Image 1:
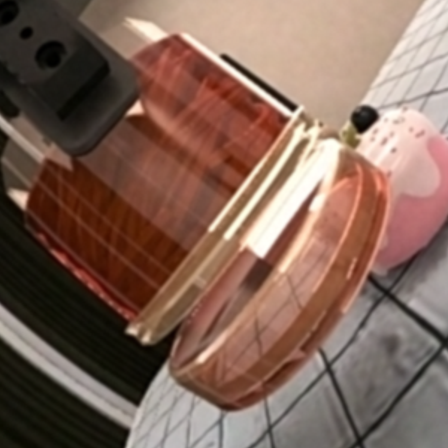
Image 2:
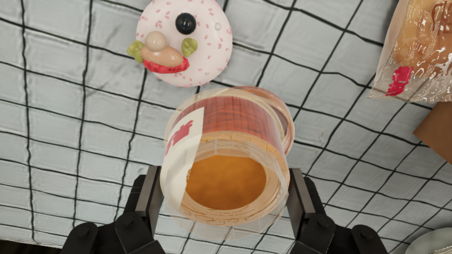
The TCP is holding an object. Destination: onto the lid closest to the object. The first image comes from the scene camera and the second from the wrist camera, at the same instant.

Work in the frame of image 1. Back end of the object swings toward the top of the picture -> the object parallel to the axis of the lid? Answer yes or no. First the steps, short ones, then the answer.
Leading end at [231, 233]
30 mm back along its center line: [152, 170]
If it were straight, that would be at [149, 173]
The difference has a component of 4.5 px toward the top of the picture
At about 3.35 px/mm, that's 4.5 / 3.35 = 1.3 mm
Its back end leans asin(1.3 / 30) = 2° that way, so its leading end points toward the bottom of the picture
=> No
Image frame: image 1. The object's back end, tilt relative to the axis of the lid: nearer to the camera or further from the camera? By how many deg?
Further, 1 degree
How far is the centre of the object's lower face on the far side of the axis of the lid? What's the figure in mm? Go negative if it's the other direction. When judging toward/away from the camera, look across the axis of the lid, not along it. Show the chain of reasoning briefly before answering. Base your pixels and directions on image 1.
Image 1: leading end at [231, 233], lid at [245, 252]
Image 2: leading end at [224, 139], lid at [244, 140]
Let g be the gap along the axis, d the offset away from image 1's camera, and s the offset downward in image 1
s ≈ -2.1 mm
In image 1 it looks 6.9 mm out along the axis: 0.99 g + 0.16 d = 6.9
In image 2 it looks -14.4 mm across the axis (right is positive): -0.96 d - 0.28 s = -14.4
Solving: g = 4.4 mm, d = 15.6 mm
=> 15.6
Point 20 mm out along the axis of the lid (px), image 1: [182, 207]
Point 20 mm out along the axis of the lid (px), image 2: [246, 158]
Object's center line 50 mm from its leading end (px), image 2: [225, 190]
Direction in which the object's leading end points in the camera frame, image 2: [-0.02, -0.54, 0.84]
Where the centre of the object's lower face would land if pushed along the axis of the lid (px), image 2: [224, 136]
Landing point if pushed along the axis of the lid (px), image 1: [243, 241]
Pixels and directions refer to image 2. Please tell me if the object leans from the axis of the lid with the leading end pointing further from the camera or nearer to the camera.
Further
